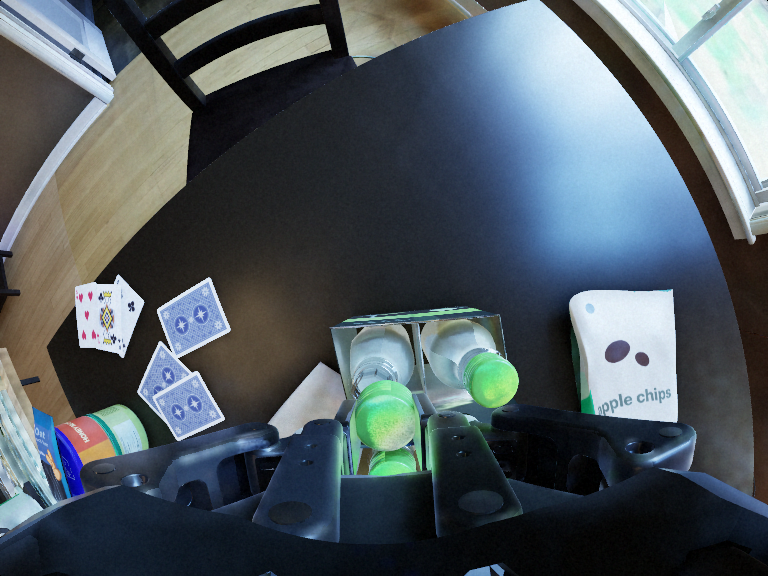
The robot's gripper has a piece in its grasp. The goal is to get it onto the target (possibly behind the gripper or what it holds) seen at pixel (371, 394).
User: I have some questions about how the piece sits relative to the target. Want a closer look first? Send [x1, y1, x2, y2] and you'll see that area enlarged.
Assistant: [310, 340, 450, 480]
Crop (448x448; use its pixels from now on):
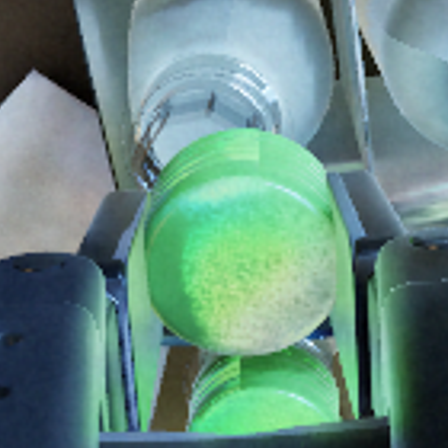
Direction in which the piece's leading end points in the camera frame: [0.02, -0.04, 1.00]
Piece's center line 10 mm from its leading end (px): (242, 246)
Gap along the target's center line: 15.9 mm

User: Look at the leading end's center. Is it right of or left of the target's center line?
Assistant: Right

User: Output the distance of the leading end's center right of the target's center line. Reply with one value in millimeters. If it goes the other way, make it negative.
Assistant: 7.4
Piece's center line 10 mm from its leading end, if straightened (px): (241, 242)
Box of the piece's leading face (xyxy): [148, 127, 338, 299]
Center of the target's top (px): (197, 173)
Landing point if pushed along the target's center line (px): (246, 180)
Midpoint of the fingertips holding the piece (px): (242, 256)

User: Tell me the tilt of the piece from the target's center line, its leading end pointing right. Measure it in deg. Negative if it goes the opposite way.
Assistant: -1

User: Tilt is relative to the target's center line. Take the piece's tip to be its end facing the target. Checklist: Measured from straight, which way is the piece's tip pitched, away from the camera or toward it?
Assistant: The tip is pitched 3° toward the camera.
